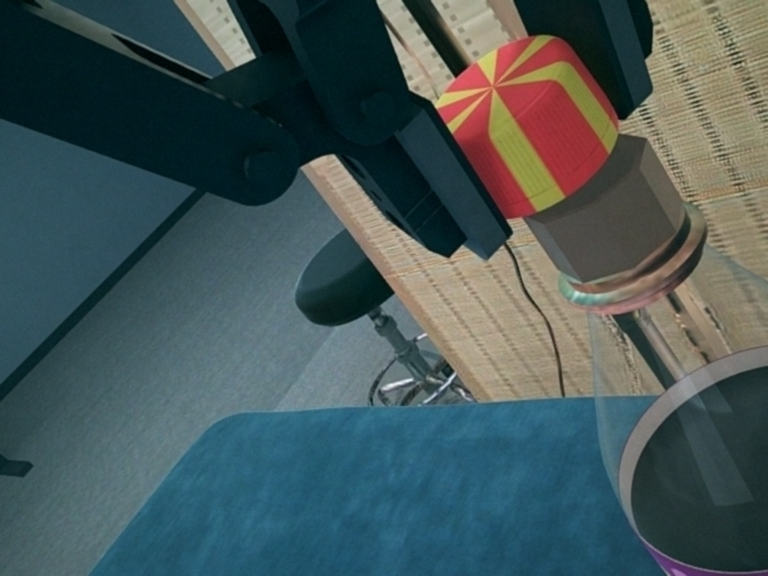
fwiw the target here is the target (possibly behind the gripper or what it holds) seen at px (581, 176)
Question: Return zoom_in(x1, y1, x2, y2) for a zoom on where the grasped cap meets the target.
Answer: zoom_in(420, 20, 750, 350)
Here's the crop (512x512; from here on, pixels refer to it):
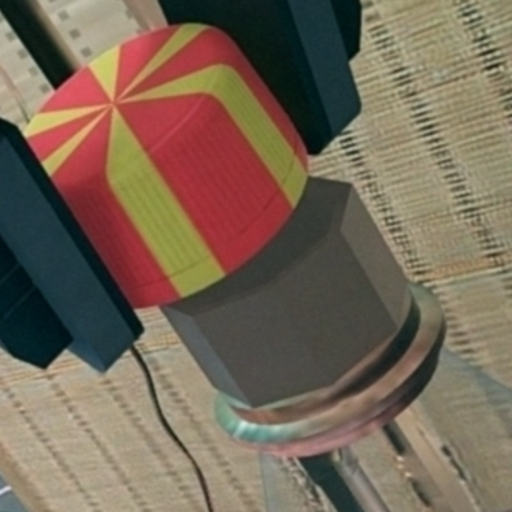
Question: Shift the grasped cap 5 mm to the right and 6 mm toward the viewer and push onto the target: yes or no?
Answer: No. Swing the grasped cap's back end 11 degrees away from the viewer, pivoting on its leading end. Then make that move, and push it straight on.
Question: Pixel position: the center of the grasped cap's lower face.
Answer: (186, 214)
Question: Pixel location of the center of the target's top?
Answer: (250, 243)
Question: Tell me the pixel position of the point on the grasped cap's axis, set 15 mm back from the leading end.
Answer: (126, 123)
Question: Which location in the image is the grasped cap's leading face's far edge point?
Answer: (153, 160)
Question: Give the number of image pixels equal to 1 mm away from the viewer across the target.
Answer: 3.4
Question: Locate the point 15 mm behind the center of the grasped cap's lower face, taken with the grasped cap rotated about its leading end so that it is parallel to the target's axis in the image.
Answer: (122, 115)
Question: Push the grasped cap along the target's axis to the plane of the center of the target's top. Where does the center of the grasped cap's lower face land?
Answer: (207, 246)
